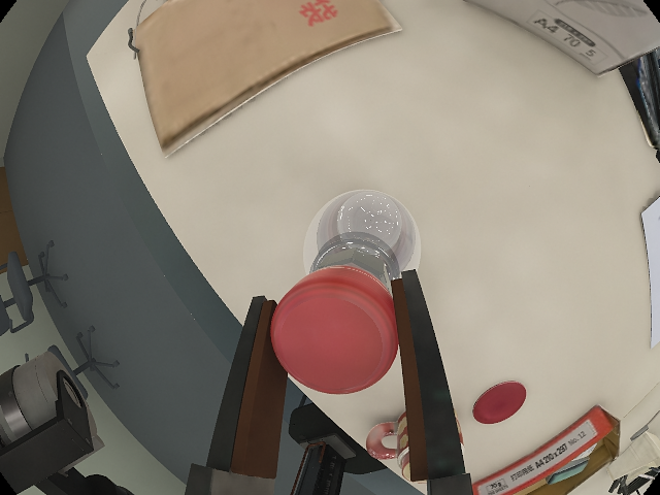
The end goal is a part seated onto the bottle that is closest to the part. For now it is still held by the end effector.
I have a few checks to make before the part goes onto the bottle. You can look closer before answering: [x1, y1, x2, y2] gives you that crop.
[270, 210, 450, 390]
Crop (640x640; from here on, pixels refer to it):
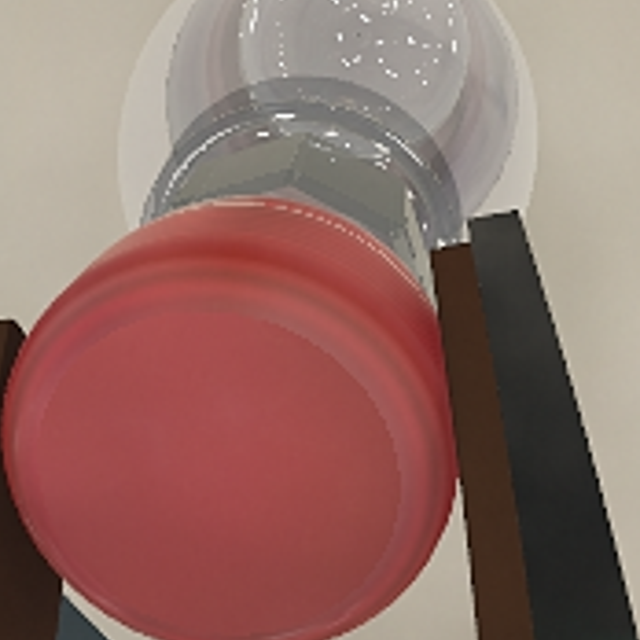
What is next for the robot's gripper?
Tilt the part's tail end 2° right and 5° to the far side, pivoting on its leading end. Move the part 4.1 mm to the near side. Then slide it straight on.
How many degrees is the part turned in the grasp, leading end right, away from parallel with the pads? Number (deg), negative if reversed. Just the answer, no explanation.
0
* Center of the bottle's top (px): [279, 325]
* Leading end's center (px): [255, 385]
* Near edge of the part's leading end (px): [310, 203]
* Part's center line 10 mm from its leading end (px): [234, 435]
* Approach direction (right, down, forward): [0.18, -0.21, 0.96]
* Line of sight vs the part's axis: 23°
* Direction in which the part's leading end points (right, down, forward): [0.19, -0.12, 0.97]
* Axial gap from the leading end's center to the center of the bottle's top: 3.6 mm
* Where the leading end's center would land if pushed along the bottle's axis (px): [261, 366]
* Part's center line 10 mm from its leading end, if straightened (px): [236, 446]
